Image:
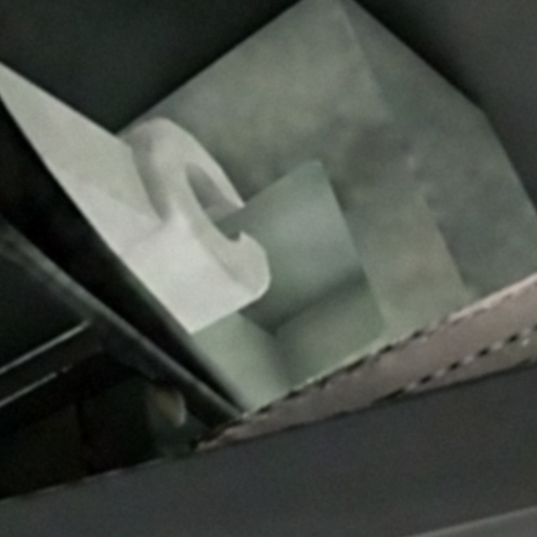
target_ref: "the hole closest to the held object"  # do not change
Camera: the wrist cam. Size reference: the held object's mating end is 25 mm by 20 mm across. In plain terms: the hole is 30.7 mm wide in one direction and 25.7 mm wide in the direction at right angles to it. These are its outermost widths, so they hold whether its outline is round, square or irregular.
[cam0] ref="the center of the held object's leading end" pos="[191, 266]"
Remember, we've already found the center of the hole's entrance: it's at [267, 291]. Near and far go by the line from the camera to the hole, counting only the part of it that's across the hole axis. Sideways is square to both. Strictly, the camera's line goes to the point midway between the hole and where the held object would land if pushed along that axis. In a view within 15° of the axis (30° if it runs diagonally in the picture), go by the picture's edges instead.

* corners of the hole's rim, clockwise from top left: [164, 256], [317, 154], [389, 332], [214, 435]
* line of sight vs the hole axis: 46°
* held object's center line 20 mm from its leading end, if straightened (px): [90, 195]
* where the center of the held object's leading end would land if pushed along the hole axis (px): [217, 285]
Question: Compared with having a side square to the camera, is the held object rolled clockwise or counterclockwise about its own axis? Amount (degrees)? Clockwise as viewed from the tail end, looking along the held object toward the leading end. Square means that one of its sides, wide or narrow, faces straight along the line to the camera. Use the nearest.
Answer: clockwise, 34°
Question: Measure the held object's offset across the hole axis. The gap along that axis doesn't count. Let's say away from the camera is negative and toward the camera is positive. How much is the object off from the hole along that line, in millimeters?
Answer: -7.9 mm
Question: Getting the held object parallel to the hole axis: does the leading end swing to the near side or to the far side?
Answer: near side
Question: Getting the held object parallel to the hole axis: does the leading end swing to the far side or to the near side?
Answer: near side
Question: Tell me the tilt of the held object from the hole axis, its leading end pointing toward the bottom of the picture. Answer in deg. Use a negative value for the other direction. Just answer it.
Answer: -3
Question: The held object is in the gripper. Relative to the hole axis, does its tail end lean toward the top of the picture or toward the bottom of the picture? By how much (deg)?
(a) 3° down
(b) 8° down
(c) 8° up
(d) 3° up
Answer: a
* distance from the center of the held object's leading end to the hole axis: 8.5 mm
